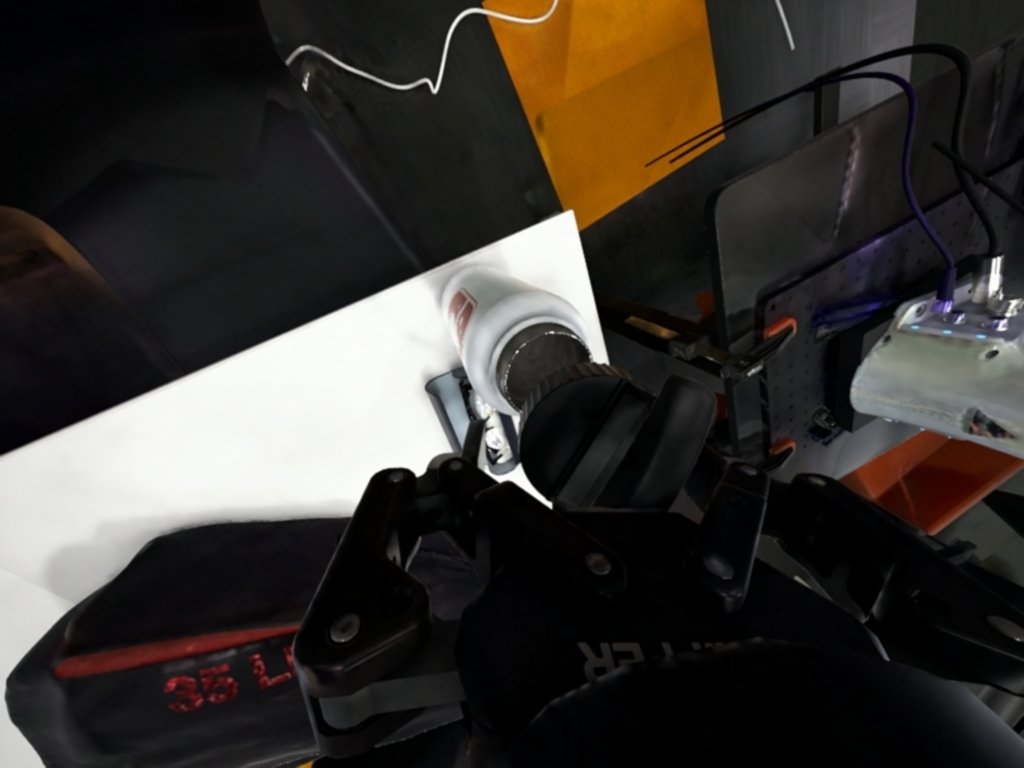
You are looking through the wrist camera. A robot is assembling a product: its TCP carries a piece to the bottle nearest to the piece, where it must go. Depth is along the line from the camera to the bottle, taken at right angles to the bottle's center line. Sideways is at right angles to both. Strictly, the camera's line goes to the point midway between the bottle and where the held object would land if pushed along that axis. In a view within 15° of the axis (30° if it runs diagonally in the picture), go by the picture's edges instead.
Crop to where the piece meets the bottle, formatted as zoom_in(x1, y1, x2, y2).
zoom_in(480, 280, 750, 550)
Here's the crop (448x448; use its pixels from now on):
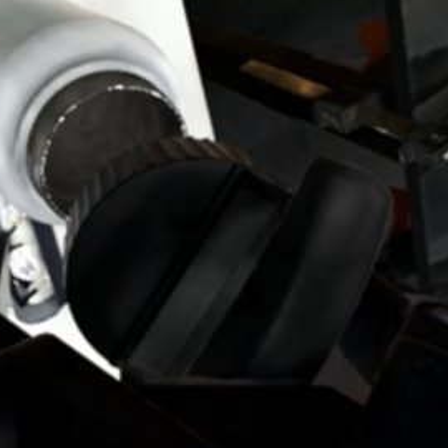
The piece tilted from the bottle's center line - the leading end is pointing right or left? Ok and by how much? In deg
right, 8 degrees
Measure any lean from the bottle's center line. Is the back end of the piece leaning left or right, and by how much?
Left, 8°
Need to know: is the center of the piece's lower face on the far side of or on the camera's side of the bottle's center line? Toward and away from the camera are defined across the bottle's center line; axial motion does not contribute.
far side
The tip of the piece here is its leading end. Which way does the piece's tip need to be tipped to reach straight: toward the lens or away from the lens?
Toward the lens, by 15°.
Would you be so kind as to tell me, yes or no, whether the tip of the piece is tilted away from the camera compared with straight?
Yes
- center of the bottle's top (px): (117, 162)
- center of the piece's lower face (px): (174, 242)
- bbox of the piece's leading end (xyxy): [64, 135, 286, 336]
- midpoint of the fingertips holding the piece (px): (148, 242)
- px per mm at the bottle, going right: 2.8
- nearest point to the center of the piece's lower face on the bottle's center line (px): (166, 214)
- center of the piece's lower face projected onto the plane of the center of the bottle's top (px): (125, 187)
